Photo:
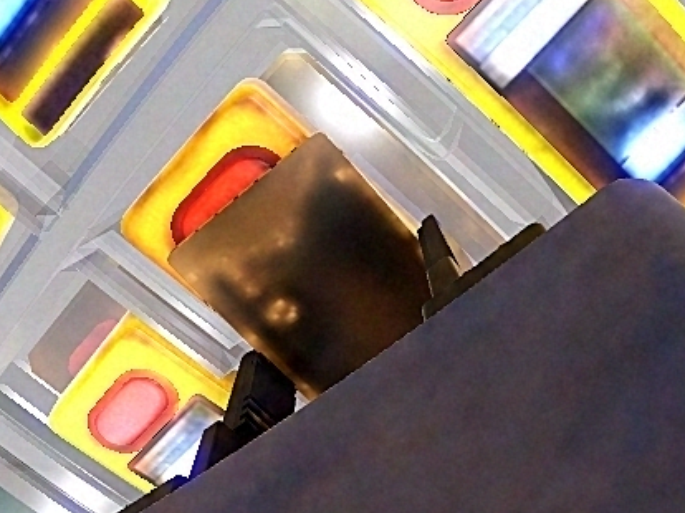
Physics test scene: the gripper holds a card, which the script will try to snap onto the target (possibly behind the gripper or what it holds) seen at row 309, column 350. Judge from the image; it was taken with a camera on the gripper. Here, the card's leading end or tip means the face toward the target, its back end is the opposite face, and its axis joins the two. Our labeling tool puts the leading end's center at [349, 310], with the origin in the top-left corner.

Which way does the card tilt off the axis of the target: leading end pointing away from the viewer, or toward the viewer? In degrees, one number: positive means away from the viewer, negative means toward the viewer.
0

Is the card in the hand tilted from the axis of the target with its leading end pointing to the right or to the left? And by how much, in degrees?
Left, 1°

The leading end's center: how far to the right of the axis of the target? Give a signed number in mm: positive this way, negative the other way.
-0.3

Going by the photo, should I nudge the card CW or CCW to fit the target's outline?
Nudge it 7° CCW.

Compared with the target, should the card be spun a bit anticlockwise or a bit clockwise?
anticlockwise

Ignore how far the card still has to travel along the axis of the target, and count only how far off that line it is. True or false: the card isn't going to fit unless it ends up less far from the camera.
False

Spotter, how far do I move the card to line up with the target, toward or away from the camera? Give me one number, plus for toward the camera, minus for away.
-4.5 mm

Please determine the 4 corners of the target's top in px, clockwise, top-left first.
[244, 79], [569, 374], [431, 480], [111, 230]

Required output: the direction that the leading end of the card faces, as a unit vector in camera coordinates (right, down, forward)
[0.03, -0.34, 0.94]

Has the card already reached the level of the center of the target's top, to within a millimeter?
No

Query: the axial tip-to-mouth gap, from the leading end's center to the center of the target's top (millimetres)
8.6 mm

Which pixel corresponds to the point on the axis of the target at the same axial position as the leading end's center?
[349, 325]

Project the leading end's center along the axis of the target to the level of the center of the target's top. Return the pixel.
[350, 295]
